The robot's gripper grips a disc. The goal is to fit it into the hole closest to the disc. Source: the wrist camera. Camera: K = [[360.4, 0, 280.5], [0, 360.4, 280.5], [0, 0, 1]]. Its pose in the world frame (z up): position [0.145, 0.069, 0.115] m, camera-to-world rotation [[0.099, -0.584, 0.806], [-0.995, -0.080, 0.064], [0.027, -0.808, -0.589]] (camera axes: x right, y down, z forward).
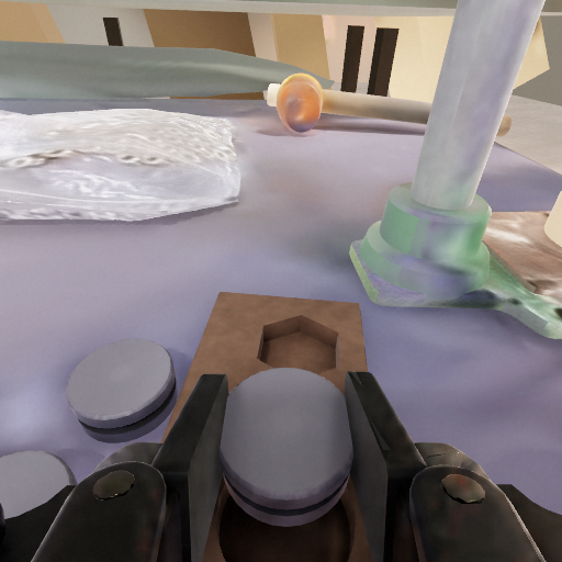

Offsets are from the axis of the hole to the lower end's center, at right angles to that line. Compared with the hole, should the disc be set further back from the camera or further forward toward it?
Further forward
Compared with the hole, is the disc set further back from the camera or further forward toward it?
Further back
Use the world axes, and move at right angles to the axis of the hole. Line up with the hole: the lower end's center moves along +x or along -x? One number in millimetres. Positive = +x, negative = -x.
-10
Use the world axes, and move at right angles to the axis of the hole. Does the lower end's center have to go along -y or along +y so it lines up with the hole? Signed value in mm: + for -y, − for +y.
1
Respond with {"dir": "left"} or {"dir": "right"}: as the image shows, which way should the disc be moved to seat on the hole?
{"dir": "right"}
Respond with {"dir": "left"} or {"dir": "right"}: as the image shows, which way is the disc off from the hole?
{"dir": "left"}
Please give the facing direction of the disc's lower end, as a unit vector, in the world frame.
[0.00, -0.03, -1.00]
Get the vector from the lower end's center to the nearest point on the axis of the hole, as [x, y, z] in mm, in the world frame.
[-10.4, -1.2, 0.0]
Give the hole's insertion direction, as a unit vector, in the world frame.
[0.00, 0.00, -1.00]
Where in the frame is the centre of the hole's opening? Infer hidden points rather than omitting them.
(286, 511)
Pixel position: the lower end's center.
(286, 456)
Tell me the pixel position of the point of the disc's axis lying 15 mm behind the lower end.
(286, 423)
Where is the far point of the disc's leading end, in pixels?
(290, 401)
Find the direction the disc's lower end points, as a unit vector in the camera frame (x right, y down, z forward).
[0.01, 0.81, 0.59]
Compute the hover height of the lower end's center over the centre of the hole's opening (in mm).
7 mm
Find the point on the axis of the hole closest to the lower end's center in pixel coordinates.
(287, 498)
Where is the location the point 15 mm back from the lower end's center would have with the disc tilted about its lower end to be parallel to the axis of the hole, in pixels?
(288, 423)
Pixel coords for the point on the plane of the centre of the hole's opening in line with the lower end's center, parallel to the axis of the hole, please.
(285, 469)
